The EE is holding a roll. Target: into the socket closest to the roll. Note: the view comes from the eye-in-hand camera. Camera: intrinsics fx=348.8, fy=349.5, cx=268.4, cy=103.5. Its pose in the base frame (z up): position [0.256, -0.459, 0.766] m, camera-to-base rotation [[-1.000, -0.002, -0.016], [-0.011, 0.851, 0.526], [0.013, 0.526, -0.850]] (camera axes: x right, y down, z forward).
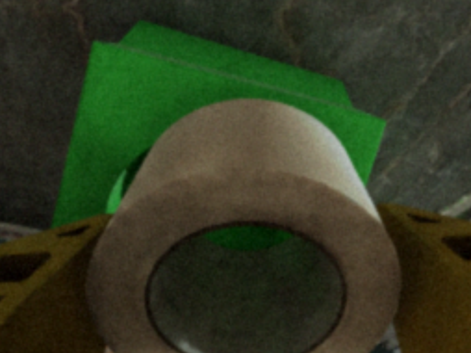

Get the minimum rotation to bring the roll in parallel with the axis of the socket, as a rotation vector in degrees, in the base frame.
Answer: [12, -7, -1]
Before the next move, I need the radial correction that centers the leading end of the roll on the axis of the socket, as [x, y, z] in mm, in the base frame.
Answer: [12.4, 11.9, 7.2]
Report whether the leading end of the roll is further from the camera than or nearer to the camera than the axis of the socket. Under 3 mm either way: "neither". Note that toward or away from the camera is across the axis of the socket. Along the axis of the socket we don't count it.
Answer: Nearer
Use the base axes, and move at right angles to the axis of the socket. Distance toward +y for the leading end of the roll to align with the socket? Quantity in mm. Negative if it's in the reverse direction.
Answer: 11.9
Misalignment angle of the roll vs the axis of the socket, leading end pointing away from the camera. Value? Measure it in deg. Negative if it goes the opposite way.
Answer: -11.7
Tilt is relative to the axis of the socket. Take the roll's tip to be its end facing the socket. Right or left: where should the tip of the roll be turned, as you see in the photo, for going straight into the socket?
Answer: left
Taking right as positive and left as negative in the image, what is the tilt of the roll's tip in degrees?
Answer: 8.2°
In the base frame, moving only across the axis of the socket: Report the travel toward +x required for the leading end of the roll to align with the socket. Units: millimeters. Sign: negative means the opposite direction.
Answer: 12.4
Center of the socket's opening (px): (208, 224)
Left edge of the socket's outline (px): (105, 242)
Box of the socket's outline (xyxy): [104, 129, 303, 313]
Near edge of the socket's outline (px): (196, 129)
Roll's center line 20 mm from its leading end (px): (248, 246)
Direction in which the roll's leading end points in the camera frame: [-0.04, -0.36, 0.93]
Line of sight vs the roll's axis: 36.1 degrees
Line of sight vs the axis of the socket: 27.4 degrees
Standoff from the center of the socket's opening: 11.9 mm
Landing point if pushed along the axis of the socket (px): (244, 184)
